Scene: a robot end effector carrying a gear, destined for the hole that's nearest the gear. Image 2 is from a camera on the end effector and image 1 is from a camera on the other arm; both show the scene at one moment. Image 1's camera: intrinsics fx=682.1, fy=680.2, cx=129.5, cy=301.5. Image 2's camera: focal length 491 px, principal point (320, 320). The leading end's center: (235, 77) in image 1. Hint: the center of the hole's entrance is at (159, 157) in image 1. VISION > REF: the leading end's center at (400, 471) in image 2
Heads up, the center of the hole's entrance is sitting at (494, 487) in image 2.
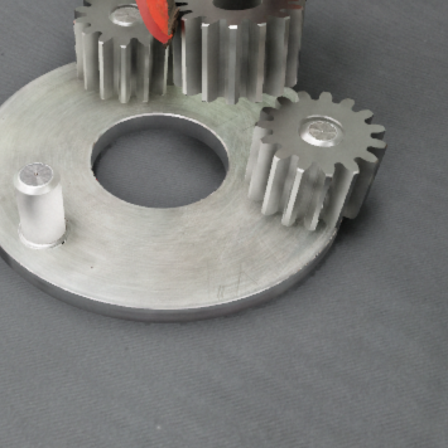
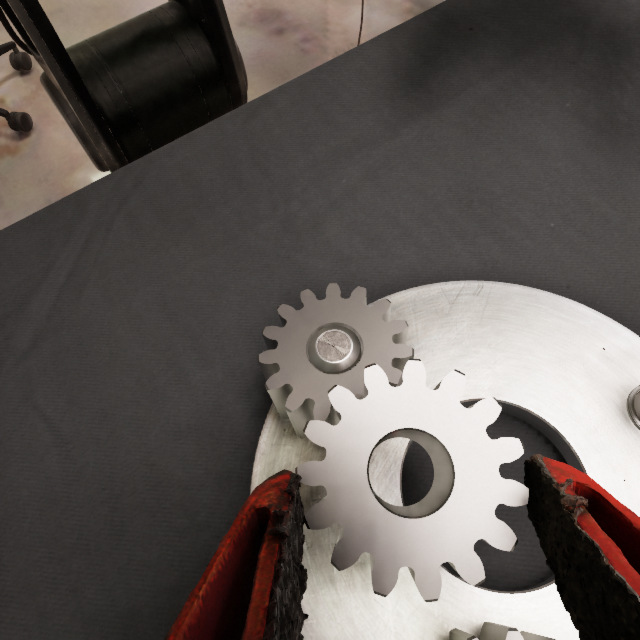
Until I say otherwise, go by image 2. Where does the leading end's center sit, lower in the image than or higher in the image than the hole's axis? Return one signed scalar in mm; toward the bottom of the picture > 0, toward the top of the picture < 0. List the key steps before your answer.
Leading end at (400, 471), hole at (494, 487)
Gap along the axis ≈ 27.2 mm
Pushed straight in, it lands at (395, 492)
Its miss has a component of 3.5 px toward the bottom of the picture
Scale that way ≈ 3.77 px/mm
Offset = 3.5 / 3.77 = 0.9 mm
So: 0.9

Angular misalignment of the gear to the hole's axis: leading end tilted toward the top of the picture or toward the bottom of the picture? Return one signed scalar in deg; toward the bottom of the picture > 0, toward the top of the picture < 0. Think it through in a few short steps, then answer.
Leading end at (400, 471)
20 mm back along its center line: (408, 471)
If it were straight, that would be at (406, 449)
The difference has a component of 22.2 px toward the bottom of the picture
At about 5.22 px/mm, that's 22.2 / 5.22 = 4.3 mm
Its tail end leans asin(4.3 / 20) = 12° that way, so its leading end points toward the top of the picture
So: -12

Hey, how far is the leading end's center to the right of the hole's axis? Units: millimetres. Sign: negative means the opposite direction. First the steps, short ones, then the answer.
Leading end at (400, 471), hole at (494, 487)
Gap along the axis ≈ 27.2 mm
Pushed straight in, it lands at (395, 492)
Its miss has a component of 99.7 px to the left
Scale that way ≈ 3.65 px/mm
Offset = 99.7 / 3.65 = 27.3 mm
So: -27.3

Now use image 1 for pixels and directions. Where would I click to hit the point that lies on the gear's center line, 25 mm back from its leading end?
(237, 2)

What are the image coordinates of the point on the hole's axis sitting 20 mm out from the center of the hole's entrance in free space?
(161, 113)

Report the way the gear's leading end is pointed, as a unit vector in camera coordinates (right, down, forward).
[0.07, 0.74, 0.67]

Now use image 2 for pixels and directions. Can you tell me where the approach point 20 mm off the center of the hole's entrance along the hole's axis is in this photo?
(512, 471)

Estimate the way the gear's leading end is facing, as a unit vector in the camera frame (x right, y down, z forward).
[0.08, 0.29, 0.95]

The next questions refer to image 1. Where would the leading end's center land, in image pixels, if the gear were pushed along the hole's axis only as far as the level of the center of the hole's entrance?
(225, 139)
